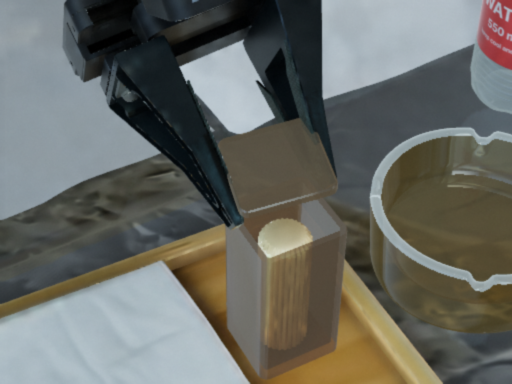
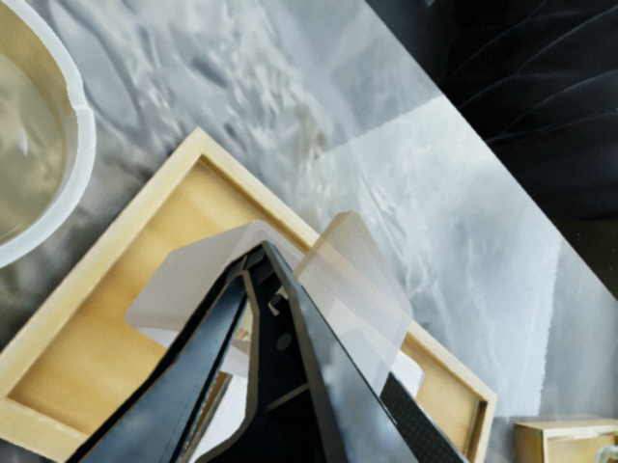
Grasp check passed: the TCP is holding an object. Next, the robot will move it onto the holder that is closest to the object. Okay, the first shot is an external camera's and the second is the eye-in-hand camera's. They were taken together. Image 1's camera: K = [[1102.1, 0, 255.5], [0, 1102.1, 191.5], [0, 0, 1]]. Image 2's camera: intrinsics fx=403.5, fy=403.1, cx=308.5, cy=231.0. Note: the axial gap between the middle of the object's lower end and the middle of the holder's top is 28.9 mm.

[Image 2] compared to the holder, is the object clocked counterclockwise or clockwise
clockwise
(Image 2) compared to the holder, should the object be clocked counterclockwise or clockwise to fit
counterclockwise
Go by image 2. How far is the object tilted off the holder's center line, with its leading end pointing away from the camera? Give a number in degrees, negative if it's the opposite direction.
-10
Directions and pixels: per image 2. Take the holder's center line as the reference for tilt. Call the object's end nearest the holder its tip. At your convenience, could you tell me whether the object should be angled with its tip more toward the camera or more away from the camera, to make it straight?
Away
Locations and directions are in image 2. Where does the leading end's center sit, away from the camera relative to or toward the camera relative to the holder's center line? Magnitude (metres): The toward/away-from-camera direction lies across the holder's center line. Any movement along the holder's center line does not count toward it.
0.0035 m away
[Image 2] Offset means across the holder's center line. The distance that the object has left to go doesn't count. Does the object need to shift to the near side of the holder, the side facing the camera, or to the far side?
near
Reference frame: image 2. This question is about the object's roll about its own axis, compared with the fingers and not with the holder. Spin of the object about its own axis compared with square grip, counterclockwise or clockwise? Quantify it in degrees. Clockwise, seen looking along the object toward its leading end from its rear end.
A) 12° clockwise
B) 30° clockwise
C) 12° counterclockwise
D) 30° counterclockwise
A
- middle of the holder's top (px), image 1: (285, 218)
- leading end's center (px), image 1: (277, 168)
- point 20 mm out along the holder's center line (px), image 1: (286, 182)
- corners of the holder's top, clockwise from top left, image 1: (220, 204), (303, 174), (352, 232), (265, 265)
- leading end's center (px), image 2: (346, 313)
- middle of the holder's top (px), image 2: (273, 303)
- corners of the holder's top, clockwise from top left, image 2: (256, 212), (342, 286), (291, 397), (182, 327)
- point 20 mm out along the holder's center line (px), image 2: (313, 303)
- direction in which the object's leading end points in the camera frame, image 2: [-0.73, 0.13, 0.67]
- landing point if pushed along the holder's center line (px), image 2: (283, 312)
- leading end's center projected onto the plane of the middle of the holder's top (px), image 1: (275, 220)
